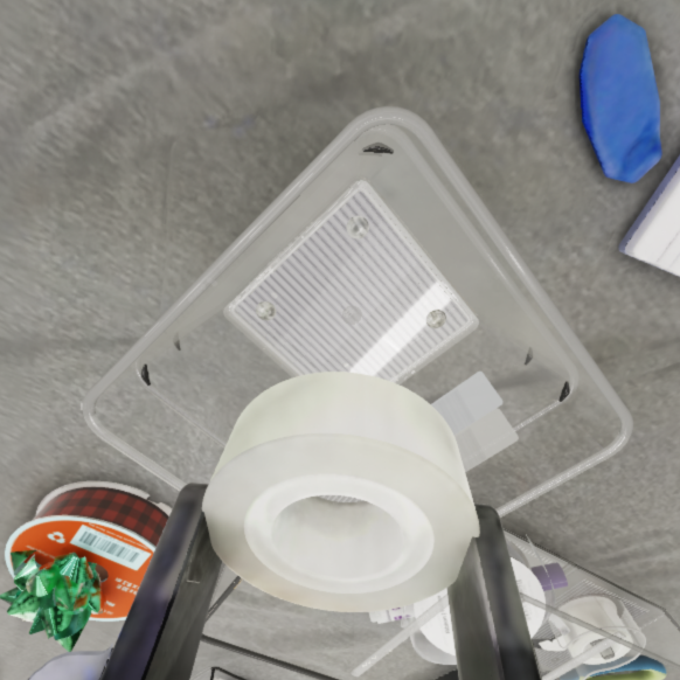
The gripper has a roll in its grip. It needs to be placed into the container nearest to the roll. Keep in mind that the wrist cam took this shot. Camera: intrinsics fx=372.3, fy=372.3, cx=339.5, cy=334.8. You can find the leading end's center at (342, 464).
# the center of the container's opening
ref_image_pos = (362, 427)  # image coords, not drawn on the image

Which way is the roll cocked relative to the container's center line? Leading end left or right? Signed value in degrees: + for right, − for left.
4.6
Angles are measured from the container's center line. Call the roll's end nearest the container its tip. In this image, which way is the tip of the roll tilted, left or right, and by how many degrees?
Right, 4.6 degrees
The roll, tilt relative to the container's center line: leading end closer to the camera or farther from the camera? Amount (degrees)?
Closer, 3.9°
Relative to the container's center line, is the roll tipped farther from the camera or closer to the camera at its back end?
Farther
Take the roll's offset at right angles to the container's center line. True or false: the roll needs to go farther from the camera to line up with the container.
False
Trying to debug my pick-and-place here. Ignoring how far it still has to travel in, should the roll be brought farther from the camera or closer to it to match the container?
Closer
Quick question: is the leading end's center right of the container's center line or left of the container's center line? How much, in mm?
Left, 5.2 mm
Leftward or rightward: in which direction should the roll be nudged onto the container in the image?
Rightward
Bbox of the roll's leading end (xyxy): [231, 370, 458, 535]
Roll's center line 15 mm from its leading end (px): (337, 523)
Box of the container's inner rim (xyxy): [77, 98, 636, 598]
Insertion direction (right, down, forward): [-0.01, -0.42, 0.91]
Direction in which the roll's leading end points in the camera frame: [0.07, -0.48, 0.87]
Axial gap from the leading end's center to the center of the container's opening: 5.5 mm
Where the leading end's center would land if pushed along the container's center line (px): (342, 448)
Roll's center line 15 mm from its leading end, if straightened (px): (343, 519)
